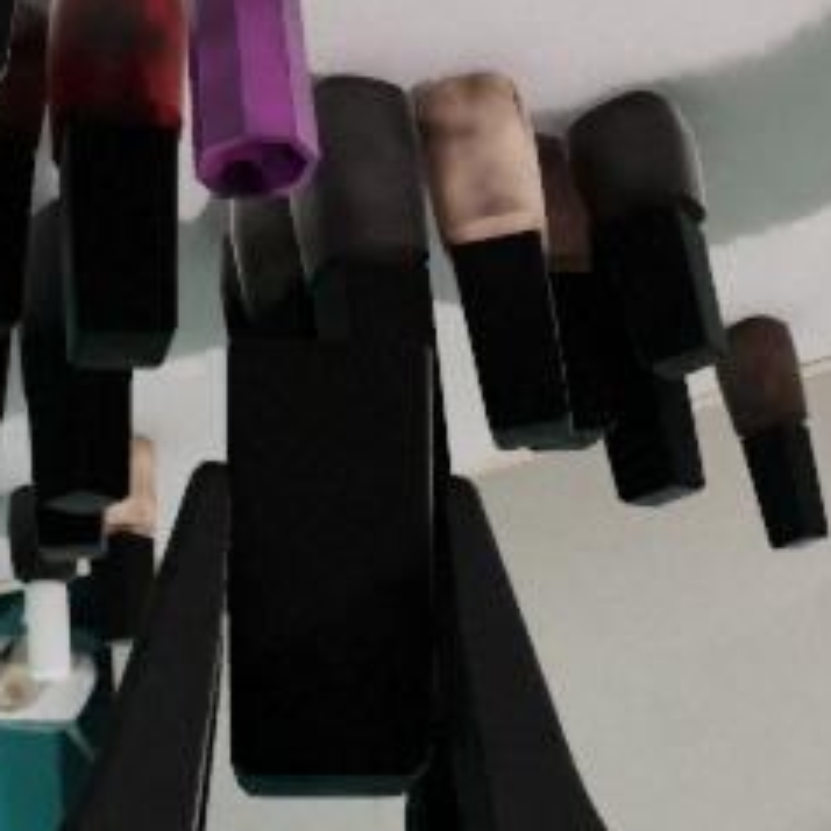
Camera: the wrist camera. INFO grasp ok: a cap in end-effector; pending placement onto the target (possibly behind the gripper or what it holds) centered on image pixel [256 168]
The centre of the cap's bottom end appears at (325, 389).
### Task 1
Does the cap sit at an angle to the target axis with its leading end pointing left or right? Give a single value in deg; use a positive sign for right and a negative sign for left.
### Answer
6
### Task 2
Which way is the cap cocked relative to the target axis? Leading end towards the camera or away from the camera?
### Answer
Away
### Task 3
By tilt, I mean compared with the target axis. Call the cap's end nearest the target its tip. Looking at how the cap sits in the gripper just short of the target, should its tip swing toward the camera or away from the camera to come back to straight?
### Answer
Its tip should swing 7° toward the camera.
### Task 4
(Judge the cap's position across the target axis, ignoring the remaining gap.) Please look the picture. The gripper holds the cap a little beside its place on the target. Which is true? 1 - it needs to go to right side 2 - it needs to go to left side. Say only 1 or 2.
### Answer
2
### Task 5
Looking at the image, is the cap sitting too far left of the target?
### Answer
No
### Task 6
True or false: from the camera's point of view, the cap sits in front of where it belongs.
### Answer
True
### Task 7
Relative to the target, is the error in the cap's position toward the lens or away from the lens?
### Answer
Toward the lens
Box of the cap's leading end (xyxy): [224, 338, 432, 433]
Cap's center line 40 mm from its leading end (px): (328, 787)
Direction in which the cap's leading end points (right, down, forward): [-0.01, -0.85, 0.52]
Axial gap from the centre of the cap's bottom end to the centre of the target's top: 31.6 mm
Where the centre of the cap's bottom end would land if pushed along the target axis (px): (296, 133)
